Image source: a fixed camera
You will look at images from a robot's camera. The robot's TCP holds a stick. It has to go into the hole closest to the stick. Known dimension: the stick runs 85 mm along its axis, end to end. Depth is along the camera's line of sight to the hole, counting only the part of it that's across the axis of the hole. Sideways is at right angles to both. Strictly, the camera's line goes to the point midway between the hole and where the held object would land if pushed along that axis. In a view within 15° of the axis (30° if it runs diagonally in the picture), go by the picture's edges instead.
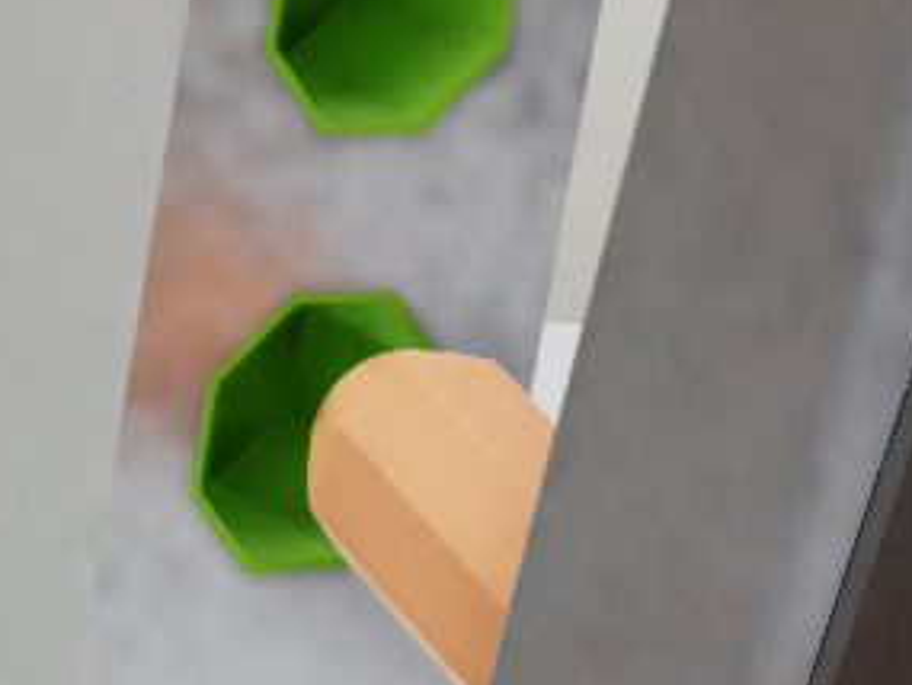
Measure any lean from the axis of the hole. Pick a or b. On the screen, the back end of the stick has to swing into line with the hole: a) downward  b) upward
b
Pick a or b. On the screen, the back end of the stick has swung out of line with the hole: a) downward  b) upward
a
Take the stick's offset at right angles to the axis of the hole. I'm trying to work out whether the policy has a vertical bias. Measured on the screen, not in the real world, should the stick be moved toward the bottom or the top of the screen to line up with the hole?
Bottom
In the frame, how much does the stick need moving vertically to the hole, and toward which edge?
3.3 mm, toward the bottom edge
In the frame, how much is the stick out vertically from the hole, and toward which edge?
3.3 mm, toward the top edge
